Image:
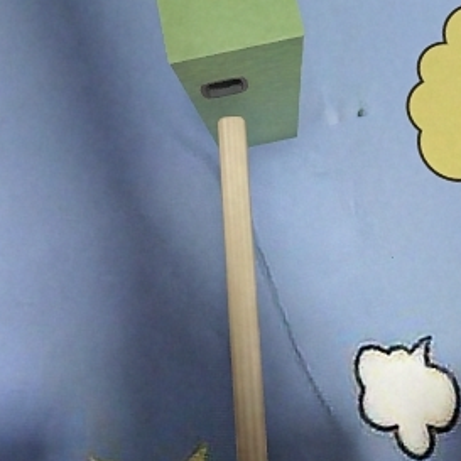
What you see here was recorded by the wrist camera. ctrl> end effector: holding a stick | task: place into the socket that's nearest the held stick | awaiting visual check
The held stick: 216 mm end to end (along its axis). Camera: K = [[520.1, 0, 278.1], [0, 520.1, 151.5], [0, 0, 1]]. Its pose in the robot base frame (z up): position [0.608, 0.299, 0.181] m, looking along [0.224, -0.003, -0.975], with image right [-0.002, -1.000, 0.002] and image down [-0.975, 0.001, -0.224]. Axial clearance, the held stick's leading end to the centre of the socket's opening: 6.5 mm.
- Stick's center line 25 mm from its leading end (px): (238, 227)
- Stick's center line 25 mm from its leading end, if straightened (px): (253, 225)

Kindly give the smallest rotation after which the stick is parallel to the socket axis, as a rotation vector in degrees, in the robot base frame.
[-1, 4, 8]
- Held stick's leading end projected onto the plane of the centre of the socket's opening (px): (226, 93)

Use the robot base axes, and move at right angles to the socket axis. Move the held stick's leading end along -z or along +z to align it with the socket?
+z

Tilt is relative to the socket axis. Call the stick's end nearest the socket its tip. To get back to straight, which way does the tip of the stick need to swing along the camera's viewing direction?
Away from the camera
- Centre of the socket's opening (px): (224, 88)

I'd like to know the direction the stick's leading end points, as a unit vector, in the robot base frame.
[1.00, 0.07, 0.07]

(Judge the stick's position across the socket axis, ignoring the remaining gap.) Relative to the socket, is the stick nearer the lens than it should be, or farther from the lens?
Farther

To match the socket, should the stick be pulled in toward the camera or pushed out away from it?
Pulled in

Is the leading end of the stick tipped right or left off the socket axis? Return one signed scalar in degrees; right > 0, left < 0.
8

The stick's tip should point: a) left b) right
a
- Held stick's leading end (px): (231, 119)
